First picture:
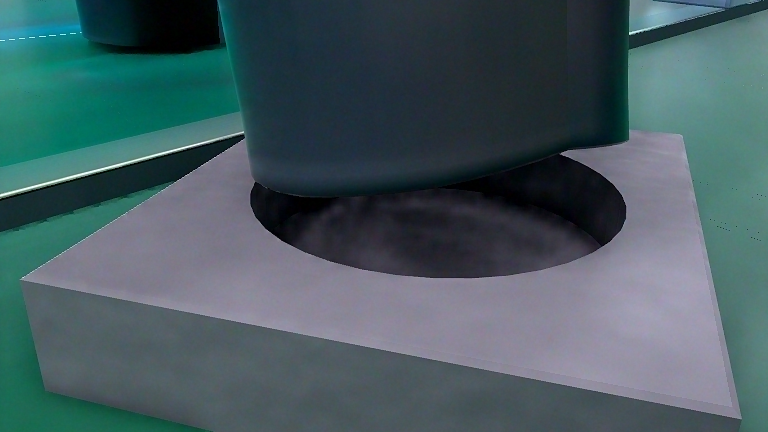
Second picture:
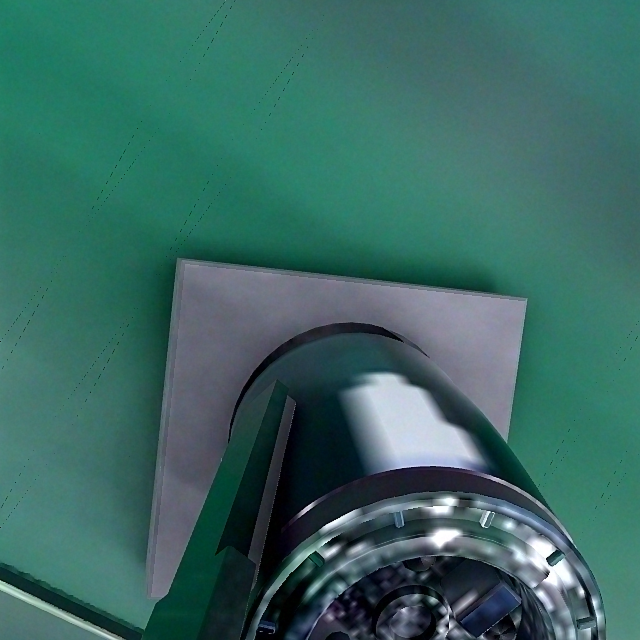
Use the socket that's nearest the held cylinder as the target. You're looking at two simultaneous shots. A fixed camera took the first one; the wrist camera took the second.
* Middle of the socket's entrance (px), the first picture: (435, 188)
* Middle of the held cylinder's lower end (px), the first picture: (436, 155)
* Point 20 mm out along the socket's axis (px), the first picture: (439, 85)
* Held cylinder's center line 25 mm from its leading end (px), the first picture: (423, 18)
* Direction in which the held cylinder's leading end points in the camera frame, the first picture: [0.11, 0.96, 0.26]
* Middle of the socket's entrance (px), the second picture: (346, 439)
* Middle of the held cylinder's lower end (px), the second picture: (350, 446)
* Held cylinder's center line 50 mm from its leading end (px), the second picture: (382, 540)
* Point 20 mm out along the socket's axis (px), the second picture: (366, 459)
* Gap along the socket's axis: 6.5 mm
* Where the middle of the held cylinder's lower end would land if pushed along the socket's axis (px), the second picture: (344, 440)
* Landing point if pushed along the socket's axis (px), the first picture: (434, 187)
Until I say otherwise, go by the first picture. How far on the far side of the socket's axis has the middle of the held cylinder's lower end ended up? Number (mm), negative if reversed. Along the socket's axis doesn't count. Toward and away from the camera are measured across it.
0.7
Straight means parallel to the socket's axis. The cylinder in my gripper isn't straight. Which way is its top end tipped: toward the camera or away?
Away from the camera.
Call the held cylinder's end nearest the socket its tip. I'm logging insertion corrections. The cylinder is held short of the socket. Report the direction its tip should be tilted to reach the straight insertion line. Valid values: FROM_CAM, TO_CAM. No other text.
FROM_CAM
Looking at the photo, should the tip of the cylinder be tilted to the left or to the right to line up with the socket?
To the left.
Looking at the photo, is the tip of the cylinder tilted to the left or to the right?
To the right.
